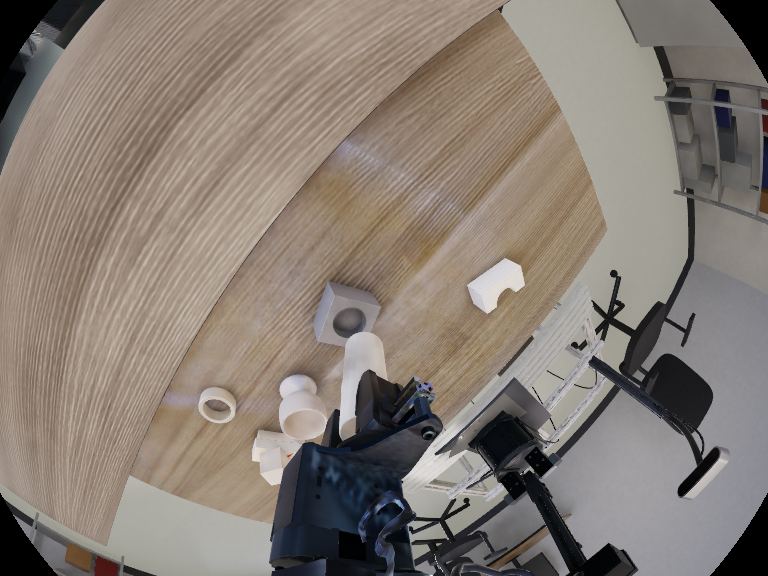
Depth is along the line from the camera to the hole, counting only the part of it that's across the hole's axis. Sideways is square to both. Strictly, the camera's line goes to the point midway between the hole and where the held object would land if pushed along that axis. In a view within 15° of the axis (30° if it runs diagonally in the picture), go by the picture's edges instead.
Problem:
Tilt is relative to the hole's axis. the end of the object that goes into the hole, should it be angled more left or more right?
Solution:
left
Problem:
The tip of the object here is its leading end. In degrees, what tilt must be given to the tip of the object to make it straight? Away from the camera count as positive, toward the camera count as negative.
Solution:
-8.9°
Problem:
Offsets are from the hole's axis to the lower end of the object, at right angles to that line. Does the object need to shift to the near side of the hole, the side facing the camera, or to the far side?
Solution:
near
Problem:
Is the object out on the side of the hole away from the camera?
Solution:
Yes
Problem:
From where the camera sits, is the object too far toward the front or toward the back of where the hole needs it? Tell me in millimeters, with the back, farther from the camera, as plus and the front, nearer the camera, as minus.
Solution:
+3.6 mm
